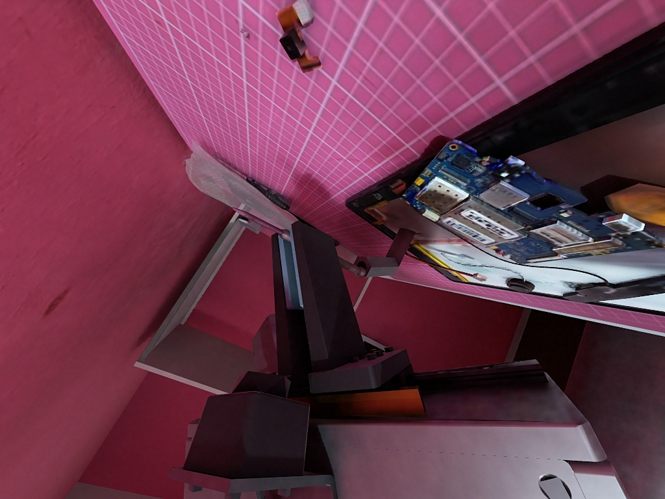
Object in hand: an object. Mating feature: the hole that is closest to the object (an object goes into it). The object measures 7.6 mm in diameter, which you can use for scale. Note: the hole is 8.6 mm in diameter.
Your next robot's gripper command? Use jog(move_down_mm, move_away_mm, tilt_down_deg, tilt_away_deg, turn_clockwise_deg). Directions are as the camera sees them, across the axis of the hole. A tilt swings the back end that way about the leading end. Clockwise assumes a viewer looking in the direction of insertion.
jog(-4.8, 1.8, 15, 8, 0)
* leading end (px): [361, 272]
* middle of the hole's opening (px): [361, 266]
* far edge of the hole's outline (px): [357, 266]
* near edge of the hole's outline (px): [366, 266]
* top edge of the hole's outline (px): [361, 261]
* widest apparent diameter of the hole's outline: 11 px
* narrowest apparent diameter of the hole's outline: 9 px
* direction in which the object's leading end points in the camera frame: [0.57, 0.31, 0.76]
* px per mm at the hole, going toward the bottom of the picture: 1.3
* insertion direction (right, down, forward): [0.68, 0.04, 0.73]
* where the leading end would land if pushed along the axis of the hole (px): [363, 272]
